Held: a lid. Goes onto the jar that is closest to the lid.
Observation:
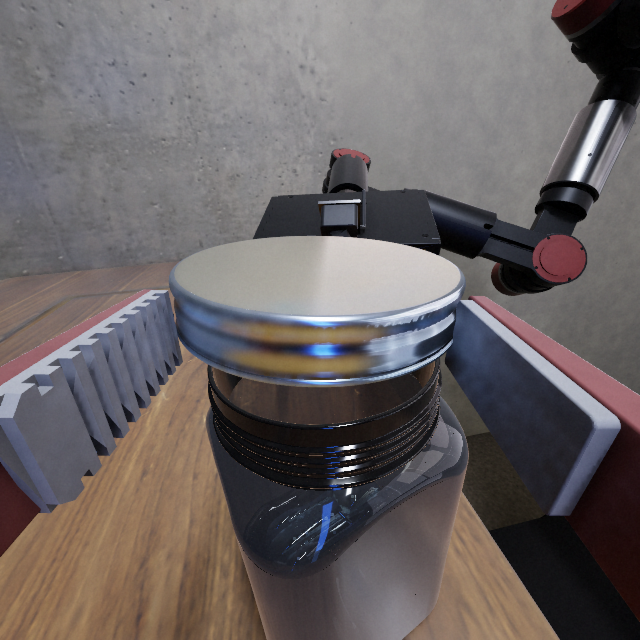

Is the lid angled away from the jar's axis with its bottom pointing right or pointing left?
Left
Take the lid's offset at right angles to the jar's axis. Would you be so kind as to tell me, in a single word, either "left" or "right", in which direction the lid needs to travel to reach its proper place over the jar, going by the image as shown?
right
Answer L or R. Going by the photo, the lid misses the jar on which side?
L
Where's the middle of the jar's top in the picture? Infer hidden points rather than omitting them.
x=322, y=344
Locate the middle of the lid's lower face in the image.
x=317, y=308
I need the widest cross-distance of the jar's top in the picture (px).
234
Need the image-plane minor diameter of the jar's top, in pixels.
127
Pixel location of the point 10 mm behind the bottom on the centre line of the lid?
x=318, y=278
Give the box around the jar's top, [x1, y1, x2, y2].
[206, 302, 439, 428]
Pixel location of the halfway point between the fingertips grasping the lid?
x=313, y=329
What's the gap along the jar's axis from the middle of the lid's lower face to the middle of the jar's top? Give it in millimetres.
13.8 mm
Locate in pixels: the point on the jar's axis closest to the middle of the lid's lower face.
x=320, y=307
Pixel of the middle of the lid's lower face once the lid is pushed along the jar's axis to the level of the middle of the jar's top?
x=320, y=345
